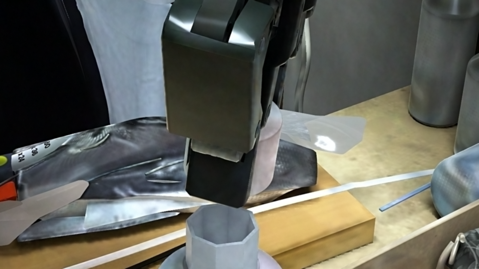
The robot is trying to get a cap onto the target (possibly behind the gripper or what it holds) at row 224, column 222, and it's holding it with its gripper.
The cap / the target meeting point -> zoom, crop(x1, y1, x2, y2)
crop(140, 110, 290, 260)
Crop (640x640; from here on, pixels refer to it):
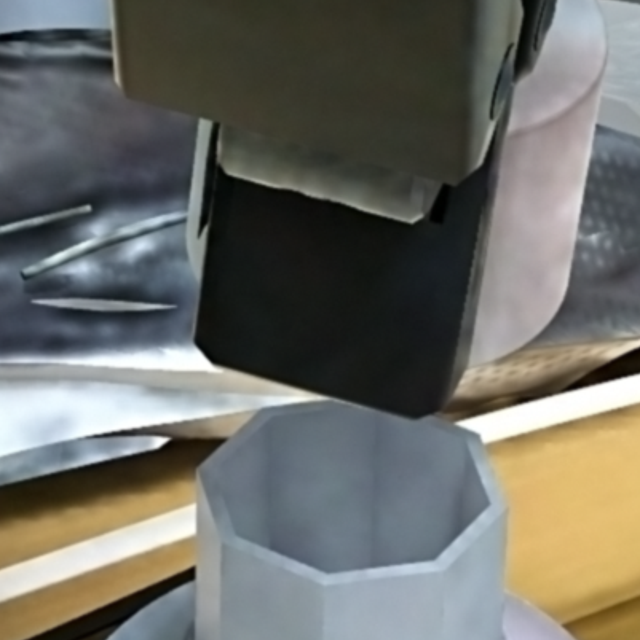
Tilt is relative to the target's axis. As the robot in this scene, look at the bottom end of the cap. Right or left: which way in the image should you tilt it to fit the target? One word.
right
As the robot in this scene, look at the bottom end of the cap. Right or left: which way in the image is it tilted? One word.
left
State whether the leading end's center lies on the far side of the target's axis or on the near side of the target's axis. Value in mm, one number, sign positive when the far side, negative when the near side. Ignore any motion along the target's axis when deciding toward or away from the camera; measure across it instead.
+2.4
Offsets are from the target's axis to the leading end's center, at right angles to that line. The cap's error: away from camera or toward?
Away from the camera.
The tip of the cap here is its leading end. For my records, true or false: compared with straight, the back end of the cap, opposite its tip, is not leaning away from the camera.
True
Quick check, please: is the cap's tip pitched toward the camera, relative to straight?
No
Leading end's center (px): [377, 254]
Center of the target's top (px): [351, 487]
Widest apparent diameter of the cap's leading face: 384 px
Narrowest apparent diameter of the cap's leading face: 239 px
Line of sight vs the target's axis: 52°
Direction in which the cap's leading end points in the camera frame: [-0.12, 0.79, 0.60]
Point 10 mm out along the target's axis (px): [354, 394]
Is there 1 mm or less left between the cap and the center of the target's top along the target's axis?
No
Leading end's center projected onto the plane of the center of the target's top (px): [370, 470]
